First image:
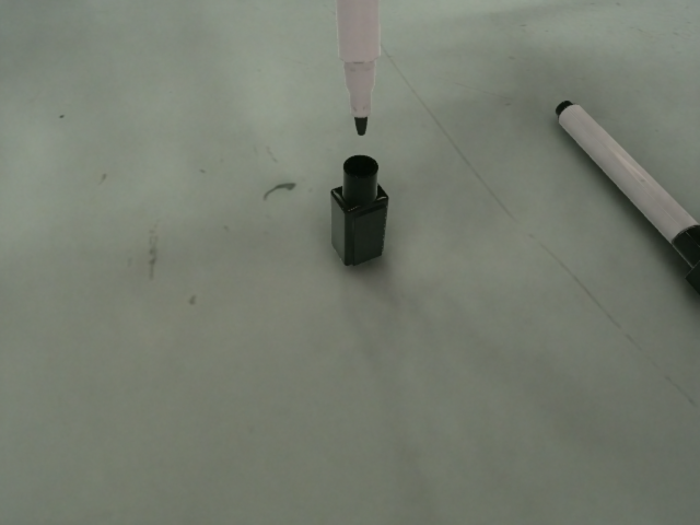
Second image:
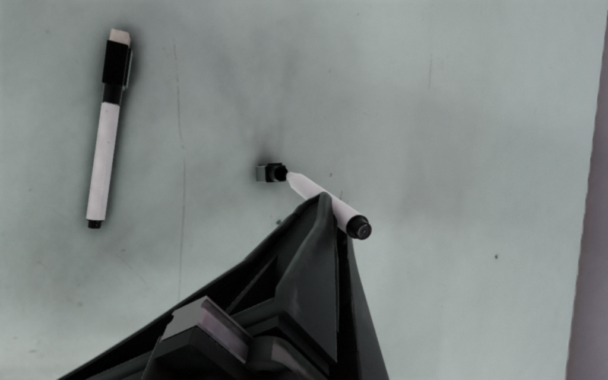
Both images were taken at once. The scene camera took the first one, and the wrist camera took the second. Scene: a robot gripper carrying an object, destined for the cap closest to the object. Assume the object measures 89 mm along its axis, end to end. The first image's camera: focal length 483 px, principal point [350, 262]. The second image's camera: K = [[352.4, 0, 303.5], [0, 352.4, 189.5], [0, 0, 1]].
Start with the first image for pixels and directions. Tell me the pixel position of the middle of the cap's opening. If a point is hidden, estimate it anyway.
[360, 166]

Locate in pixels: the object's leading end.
[361, 134]

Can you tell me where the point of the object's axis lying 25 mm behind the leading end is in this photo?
[358, 22]

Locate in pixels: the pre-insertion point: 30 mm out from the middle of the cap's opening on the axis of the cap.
[365, 56]

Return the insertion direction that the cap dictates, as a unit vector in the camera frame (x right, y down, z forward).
[-0.02, 0.61, 0.79]

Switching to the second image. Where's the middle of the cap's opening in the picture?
[281, 173]

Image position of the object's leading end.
[287, 173]

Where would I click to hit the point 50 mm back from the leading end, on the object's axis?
[320, 199]

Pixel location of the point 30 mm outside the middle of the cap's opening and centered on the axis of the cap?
[300, 173]

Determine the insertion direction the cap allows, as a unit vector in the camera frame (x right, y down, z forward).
[-0.39, -0.04, 0.92]

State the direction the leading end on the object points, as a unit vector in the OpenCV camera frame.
[-0.35, -0.27, 0.90]

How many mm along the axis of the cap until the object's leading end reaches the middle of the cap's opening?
9.9 mm

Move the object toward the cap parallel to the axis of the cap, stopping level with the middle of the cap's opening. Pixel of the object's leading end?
[281, 173]

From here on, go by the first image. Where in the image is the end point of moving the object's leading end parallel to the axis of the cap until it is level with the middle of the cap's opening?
[360, 166]

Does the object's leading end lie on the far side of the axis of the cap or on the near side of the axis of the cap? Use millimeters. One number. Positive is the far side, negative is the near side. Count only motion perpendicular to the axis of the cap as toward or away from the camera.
0.0

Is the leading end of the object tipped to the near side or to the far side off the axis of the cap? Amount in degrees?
near side, 13°

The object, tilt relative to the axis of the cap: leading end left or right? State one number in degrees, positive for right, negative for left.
4

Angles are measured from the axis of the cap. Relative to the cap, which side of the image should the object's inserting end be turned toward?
Left

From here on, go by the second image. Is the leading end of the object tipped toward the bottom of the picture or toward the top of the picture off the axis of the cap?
up

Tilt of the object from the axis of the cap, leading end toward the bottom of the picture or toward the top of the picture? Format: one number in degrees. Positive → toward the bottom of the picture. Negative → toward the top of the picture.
-13

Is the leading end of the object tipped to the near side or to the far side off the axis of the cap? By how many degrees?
far side, 2°
